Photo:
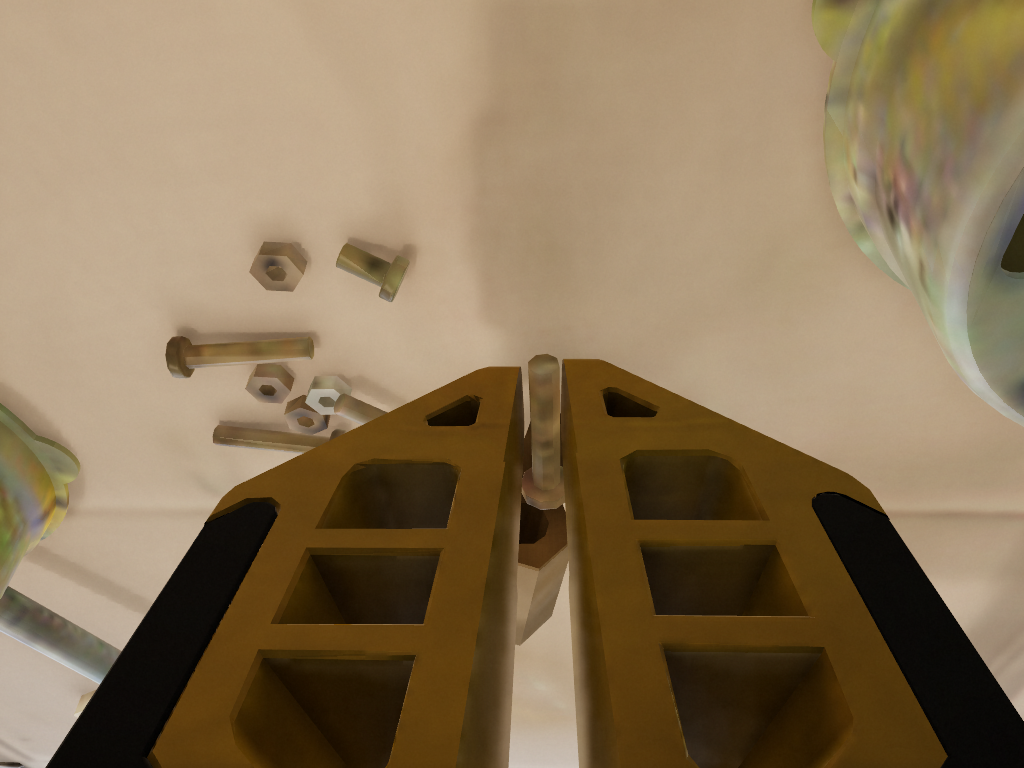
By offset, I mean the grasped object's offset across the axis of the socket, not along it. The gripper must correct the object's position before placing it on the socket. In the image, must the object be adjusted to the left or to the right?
To the left
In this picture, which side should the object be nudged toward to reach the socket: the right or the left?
It should be nudged toward the left.
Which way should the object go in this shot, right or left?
It should go left.
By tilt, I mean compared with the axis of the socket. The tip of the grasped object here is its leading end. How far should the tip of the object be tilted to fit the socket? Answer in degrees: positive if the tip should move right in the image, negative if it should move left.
-9°
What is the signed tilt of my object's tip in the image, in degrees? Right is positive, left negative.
9°
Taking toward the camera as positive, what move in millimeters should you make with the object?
-5 mm
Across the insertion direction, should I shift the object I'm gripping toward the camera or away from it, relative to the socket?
I should shift it away from the camera.
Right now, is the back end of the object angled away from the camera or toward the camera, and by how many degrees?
Away from the camera, 5 degrees
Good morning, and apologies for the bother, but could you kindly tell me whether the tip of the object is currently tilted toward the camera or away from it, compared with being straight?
Toward
